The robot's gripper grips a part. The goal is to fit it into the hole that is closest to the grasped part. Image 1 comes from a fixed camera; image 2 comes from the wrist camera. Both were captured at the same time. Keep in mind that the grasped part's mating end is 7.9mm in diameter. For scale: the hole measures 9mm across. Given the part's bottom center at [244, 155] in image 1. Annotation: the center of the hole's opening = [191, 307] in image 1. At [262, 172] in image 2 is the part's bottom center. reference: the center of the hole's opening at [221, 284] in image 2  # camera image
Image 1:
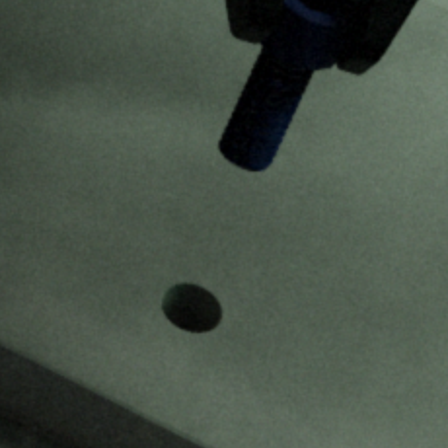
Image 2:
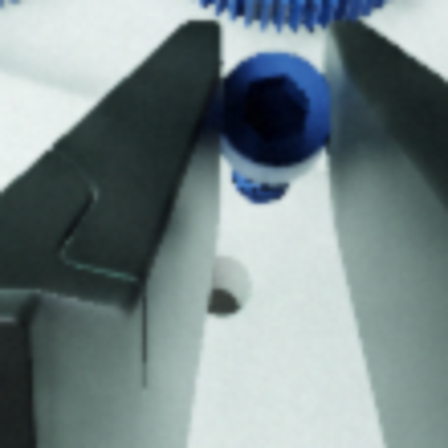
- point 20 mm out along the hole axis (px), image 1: [230, 219]
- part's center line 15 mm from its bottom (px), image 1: [282, 71]
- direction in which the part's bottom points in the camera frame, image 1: [-0.34, 0.76, 0.56]
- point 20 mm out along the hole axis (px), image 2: [233, 230]
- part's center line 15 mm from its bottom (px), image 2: [268, 140]
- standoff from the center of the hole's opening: 34.9 mm
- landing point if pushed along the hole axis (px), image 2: [236, 274]
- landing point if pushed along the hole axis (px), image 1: [175, 311]
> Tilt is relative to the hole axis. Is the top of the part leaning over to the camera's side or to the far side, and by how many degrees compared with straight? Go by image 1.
To the far side, 13 degrees.
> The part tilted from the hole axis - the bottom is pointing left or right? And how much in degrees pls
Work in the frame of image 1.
1° left
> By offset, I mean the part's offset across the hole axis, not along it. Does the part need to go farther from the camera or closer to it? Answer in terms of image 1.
Farther from the camera, by 2.0 mm.
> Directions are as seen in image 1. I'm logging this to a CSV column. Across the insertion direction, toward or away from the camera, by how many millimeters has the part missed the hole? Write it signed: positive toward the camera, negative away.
2.0
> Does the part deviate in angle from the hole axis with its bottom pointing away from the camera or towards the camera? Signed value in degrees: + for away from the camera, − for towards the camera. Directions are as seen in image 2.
+13
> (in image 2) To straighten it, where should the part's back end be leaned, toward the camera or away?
It should be leaned away from the camera.
